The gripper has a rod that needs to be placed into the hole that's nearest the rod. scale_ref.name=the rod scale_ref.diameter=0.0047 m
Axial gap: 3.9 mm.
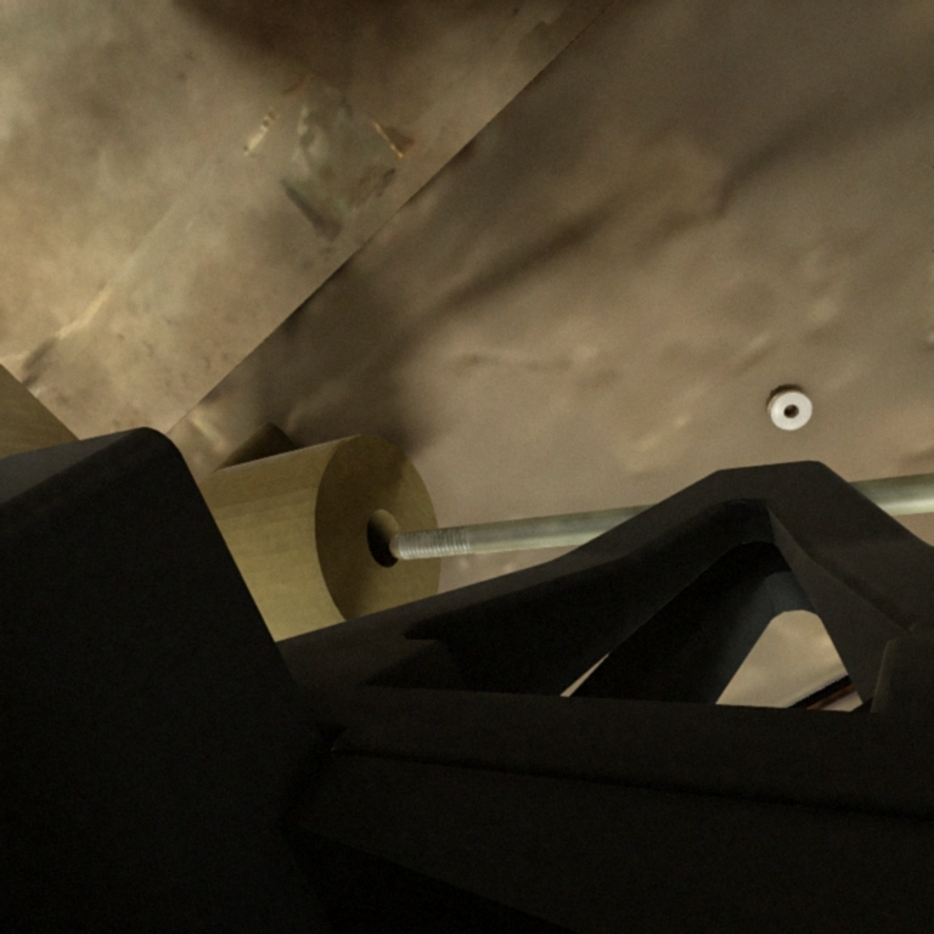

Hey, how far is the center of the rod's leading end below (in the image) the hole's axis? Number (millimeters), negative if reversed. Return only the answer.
+1.7

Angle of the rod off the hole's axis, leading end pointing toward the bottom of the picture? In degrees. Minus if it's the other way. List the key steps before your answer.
Leading end at [392, 547]
20 mm back along its center line: [497, 536]
If it were straight, that would be at [496, 530]
The difference has a component of 6.2 px toward the bottom of the picture
At about 6.39 px/mm, that's 6.2 / 6.39 = 1.0 mm
Its tail end leans asin(1.0 / 20) = 3° that way, so its leading end points toward the top of the picture
Answer: -3

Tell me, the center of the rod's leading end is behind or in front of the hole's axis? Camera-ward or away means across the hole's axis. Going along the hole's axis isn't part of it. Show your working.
Leading end at [392, 547], hole at [384, 538]
Gap along the axis ≈ 3.9 mm
Pushed straight in, it lands at [374, 550]
Its miss has a component of 12.0 px toward the viewer
Scale that way ≈ 3.39 px/mm
Offset = 12.0 / 3.39 = 3.5 mm
Answer: in front
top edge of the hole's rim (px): [380, 509]
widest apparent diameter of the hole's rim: 59 px
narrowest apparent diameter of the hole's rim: 34 px
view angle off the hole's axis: 55°
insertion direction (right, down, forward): [-0.86, 0.18, 0.48]
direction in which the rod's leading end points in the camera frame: [-0.86, 0.13, 0.49]
